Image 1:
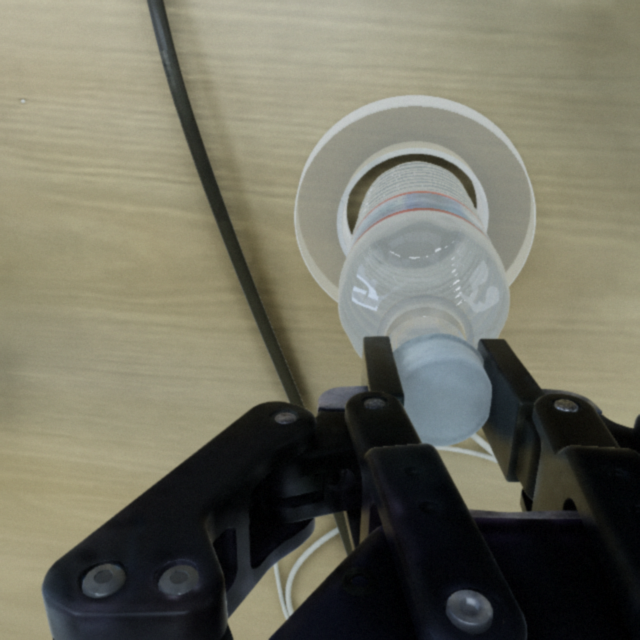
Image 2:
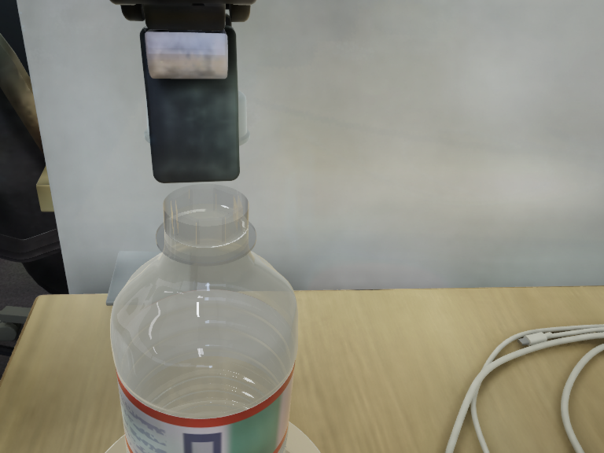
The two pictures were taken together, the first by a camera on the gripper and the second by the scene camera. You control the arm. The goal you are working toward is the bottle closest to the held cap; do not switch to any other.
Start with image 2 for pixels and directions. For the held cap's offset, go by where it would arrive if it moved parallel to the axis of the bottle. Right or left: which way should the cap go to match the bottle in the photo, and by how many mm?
Right, 2.2 mm

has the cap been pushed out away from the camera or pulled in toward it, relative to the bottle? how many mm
pushed out away from the camera, 1.2 mm

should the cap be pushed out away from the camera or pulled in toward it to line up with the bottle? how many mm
pulled in toward the camera, 1.2 mm

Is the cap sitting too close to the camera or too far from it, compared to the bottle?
Too far

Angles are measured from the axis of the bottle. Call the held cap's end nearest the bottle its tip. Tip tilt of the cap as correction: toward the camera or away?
As correction, the tip should be tilted 7° away from the camera.

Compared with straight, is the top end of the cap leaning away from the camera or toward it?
Away

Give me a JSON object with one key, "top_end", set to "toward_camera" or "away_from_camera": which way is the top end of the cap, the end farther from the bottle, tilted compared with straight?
{"top_end": "away_from_camera"}
